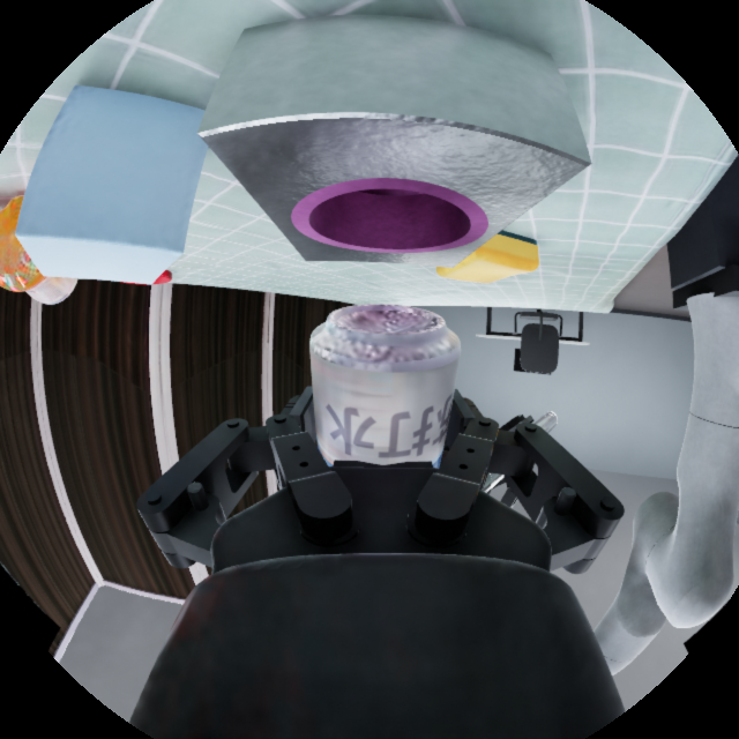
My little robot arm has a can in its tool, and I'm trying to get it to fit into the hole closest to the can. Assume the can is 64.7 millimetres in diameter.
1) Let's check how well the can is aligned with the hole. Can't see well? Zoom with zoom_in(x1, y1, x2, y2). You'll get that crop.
zoom_in(250, 130, 710, 590)
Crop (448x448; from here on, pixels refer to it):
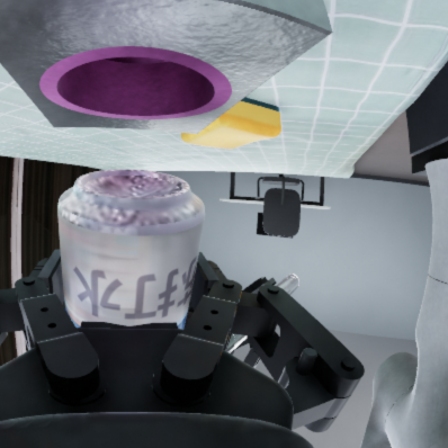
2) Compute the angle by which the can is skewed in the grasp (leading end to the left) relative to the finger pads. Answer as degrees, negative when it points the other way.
-1
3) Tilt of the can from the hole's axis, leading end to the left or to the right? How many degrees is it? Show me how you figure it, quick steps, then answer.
Leading end at (132, 180)
50 mm back along its center line: (127, 278)
If it were straight, that would be at (127, 293)
The difference has a component of 0.4 px to the left
At about 2.1 px/mm, that's 0.4 / 2.1 = 0.2 mm
Its back end leans asin(0.2 / 50) = 0° that way
Answer: 0°
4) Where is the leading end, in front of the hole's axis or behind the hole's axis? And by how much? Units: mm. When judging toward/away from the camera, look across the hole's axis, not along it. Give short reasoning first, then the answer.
Leading end at (132, 180), hole at (135, 93)
Gap along the axis ≈ 38.4 mm
Pushed straight in, it lands at (135, 96)
Its miss has a component of 2.9 px away from the viewer
Scale that way ≈ 0.8 px/mm
Offset = 2.9 / 0.8 = 3.6 mm
Answer: 3.6 mm behind
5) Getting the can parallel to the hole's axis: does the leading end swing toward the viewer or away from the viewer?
away
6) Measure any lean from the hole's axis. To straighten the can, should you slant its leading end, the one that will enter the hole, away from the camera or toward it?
away
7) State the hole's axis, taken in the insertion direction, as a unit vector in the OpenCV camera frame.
[0.04, -0.99, -0.11]
